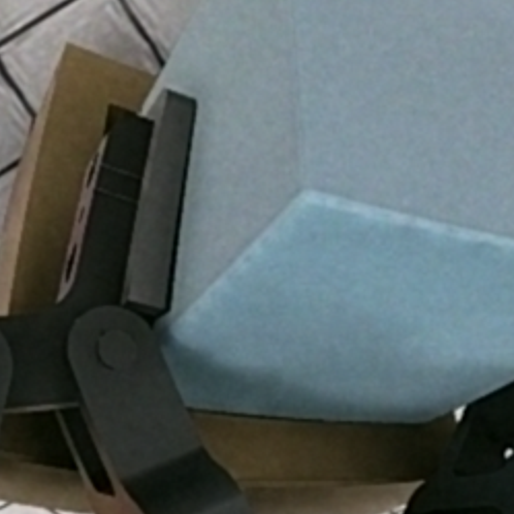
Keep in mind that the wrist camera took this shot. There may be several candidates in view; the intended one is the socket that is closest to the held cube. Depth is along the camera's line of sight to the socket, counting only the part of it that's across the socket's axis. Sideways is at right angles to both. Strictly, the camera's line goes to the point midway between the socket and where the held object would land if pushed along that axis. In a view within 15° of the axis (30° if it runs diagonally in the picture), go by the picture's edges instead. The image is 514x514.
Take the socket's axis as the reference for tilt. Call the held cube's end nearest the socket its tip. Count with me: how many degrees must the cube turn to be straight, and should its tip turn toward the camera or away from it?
5 degrees, toward the camera.
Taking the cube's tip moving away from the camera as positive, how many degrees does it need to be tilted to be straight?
-5°
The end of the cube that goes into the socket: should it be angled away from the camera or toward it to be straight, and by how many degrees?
Toward the camera, 5°
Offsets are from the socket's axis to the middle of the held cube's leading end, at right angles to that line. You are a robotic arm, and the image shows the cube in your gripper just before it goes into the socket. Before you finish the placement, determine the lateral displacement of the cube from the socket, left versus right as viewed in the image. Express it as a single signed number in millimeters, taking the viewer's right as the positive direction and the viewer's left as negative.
+4.6 mm
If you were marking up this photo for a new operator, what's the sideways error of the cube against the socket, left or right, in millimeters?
Right, 4.6 mm
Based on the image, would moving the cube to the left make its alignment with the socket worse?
No
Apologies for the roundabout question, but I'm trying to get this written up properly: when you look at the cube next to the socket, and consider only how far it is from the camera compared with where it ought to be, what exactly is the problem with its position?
It's too close to the camera
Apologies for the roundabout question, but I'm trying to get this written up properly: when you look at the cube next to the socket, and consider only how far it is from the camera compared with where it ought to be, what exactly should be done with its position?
Move it farther from the camera
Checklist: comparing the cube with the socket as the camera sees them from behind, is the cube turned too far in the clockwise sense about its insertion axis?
Yes
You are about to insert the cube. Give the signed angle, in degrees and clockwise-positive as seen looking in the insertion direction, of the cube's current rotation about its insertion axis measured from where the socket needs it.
+2°
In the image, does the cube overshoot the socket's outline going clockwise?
Yes.
